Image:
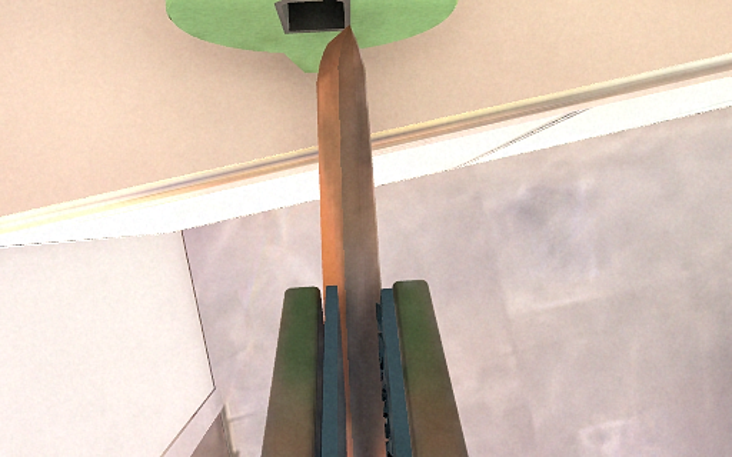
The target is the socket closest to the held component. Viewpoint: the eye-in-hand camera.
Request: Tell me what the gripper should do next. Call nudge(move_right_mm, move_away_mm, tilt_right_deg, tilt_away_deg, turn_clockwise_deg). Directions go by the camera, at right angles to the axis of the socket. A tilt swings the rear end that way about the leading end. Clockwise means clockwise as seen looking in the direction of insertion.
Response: nudge(-4.1, -0.5, 0, 2, -23)
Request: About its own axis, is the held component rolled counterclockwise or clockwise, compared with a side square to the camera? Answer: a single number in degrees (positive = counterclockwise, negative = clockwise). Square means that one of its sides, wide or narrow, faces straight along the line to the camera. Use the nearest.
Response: -22
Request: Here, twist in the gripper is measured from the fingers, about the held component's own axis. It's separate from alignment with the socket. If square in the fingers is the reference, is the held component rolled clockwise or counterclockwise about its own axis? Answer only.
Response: Clockwise
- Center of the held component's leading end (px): [338, 33]
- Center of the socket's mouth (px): [314, 16]
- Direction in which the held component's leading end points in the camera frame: [-0.05, -1.00, 0.02]
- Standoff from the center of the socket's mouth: 3 mm
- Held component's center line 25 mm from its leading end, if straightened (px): [346, 170]
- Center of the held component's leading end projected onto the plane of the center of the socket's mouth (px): [337, 16]
